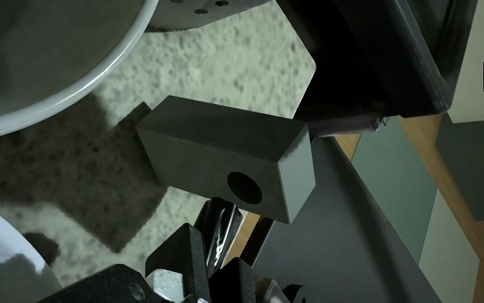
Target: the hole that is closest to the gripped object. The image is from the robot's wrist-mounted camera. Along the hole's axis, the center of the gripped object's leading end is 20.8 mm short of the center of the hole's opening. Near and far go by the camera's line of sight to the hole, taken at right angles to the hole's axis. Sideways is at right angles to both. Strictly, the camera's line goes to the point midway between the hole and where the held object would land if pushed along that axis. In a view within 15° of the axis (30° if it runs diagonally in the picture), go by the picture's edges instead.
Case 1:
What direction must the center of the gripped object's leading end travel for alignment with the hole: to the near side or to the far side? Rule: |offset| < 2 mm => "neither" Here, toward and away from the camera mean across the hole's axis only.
Far side
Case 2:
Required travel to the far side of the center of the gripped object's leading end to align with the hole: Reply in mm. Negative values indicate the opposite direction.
12.6
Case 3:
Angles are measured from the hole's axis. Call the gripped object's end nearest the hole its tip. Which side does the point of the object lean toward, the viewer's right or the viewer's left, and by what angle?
The viewer's left, 11°
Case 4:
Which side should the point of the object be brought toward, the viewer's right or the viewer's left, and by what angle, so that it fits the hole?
The viewer's right, 11°
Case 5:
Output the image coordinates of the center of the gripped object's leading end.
[224, 208]
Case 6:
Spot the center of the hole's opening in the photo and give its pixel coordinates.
[244, 188]
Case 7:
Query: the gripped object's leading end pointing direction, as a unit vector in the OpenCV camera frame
[0.35, -0.72, 0.60]
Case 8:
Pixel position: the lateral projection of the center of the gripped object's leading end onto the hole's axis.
[218, 223]
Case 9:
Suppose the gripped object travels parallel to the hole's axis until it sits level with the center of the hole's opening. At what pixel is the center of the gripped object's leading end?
[252, 173]
